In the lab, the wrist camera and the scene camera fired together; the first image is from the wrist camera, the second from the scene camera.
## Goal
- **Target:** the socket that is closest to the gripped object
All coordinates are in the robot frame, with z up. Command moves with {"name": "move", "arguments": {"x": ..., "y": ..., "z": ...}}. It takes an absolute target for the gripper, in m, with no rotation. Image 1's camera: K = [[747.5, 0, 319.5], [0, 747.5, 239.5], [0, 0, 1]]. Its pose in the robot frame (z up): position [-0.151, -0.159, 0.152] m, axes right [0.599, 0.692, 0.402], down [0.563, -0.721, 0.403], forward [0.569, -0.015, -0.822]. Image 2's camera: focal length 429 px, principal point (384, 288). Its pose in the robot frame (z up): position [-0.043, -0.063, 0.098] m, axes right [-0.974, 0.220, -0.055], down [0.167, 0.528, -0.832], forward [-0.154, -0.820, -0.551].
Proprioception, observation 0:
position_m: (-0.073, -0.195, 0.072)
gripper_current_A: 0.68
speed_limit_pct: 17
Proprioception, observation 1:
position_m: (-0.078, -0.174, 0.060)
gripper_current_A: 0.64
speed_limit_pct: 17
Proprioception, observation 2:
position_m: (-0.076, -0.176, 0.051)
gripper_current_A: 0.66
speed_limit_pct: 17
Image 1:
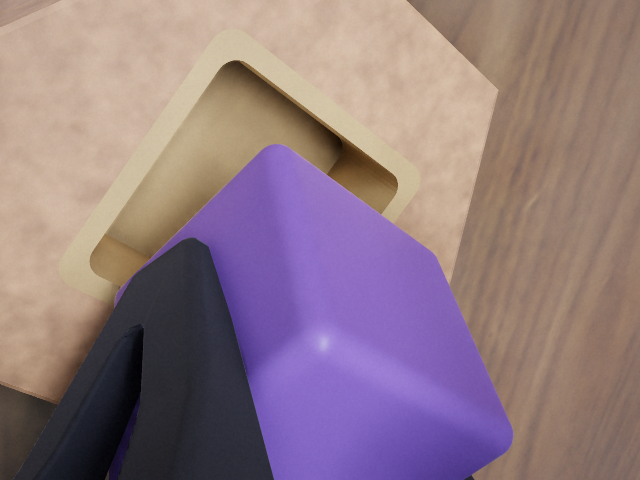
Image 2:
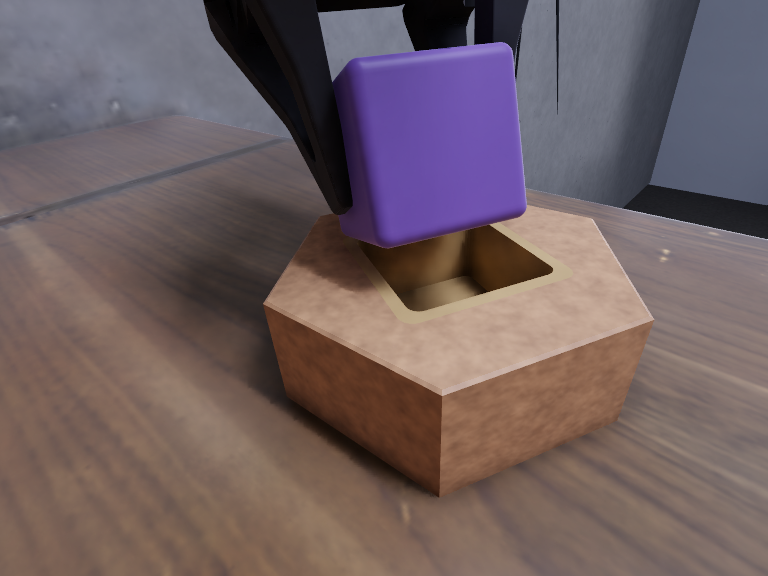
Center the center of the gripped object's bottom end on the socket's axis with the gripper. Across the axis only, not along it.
{"name": "move", "arguments": {"x": -0.082, "y": -0.173, "z": 0.051}}
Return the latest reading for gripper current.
0.66 A
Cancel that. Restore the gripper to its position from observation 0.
{"name": "move", "arguments": {"x": -0.073, "y": -0.195, "z": 0.072}}
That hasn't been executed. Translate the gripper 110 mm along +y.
{"name": "move", "arguments": {"x": -0.076, "y": -0.066, "z": 0.051}}
